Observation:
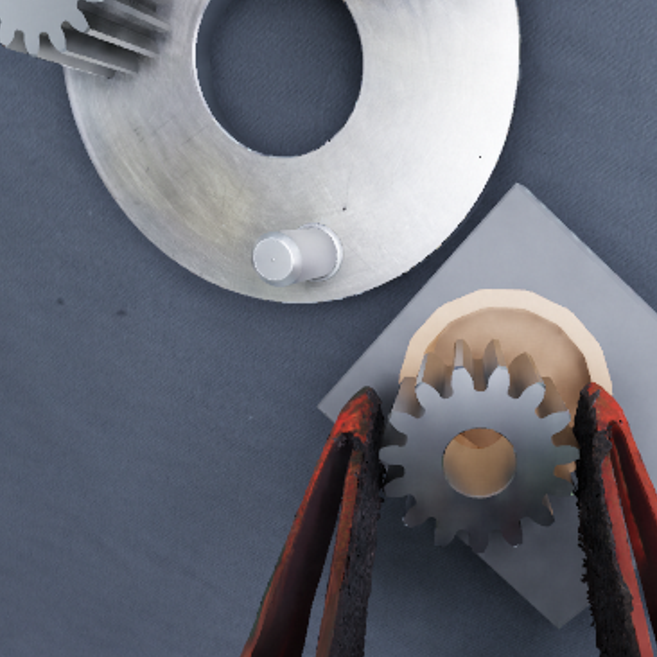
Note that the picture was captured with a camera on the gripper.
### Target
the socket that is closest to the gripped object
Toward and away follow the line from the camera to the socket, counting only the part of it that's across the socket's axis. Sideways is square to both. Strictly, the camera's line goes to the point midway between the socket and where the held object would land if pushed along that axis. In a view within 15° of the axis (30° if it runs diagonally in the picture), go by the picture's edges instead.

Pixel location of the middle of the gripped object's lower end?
(476, 419)
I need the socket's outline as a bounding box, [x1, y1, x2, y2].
[416, 307, 593, 475]
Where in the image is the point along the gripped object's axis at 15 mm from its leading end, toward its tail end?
(478, 443)
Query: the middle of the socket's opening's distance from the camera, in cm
15.1 cm
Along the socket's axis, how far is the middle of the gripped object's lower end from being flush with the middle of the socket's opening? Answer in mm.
10.1 mm
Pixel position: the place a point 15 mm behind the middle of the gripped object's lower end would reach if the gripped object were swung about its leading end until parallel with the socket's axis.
(466, 443)
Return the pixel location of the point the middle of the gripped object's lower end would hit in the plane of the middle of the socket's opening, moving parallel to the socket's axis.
(482, 406)
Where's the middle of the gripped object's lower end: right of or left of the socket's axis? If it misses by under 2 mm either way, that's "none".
left
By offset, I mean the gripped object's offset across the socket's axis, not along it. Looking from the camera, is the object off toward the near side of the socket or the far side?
Far side
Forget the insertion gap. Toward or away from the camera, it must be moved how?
Toward the camera
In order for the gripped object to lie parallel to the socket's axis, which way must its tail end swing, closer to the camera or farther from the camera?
farther
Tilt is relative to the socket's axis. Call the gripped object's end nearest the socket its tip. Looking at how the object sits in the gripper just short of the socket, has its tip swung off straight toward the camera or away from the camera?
Its tip has swung 4° away from the camera.
